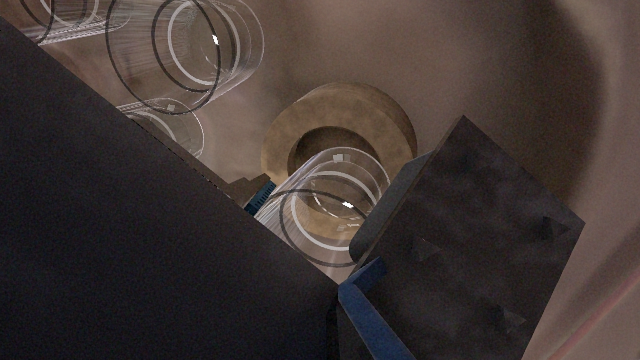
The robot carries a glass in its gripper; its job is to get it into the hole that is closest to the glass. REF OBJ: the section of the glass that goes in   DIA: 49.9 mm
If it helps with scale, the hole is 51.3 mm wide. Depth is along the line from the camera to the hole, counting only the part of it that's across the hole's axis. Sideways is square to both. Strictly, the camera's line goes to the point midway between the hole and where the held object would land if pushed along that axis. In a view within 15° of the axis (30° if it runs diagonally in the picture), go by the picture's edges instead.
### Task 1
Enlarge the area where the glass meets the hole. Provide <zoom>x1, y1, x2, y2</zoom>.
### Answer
<zoom>180, 70, 430, 320</zoom>
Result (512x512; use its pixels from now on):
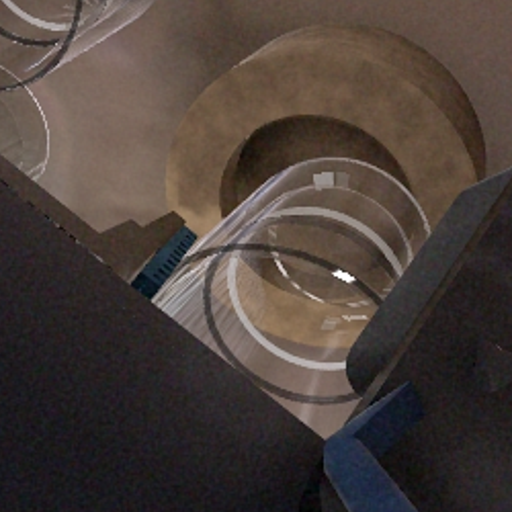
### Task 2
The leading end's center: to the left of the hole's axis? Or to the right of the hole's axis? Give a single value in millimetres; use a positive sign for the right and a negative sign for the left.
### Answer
9.2
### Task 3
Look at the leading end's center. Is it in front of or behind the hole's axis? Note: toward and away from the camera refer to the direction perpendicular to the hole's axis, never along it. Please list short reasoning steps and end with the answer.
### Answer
Leading end at (339, 241), hole at (314, 212)
Gap along the axis ≈ 1.4 mm
Pushed straight in, it lands at (340, 239)
Its miss has a component of 12.0 px away from the viewer
Scale that way ≈ 3.46 px/mm
Offset = 12.0 / 3.46 = 3.5 mm
Answer: Behind
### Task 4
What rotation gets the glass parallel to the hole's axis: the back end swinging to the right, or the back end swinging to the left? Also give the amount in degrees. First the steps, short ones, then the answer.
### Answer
Leading end at (339, 241)
50 mm back along its center line: (286, 351)
If it were straight, that would be at (287, 350)
The difference has a component of 0.7 px to the left
At about 5.07 px/mm, that's 0.7 / 5.07 = 0.1 mm
Its back end leans asin(0.1 / 50) = 0° that way
Answer: 0°
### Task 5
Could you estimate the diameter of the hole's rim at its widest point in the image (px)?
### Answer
202
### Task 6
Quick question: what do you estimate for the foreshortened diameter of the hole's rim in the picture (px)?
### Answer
179
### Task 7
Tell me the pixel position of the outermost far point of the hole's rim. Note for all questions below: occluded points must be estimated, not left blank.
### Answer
(276, 287)
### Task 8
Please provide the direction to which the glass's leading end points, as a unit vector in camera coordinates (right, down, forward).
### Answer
[0.27, -0.41, 0.87]
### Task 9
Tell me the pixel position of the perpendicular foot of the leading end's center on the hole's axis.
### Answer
(313, 214)
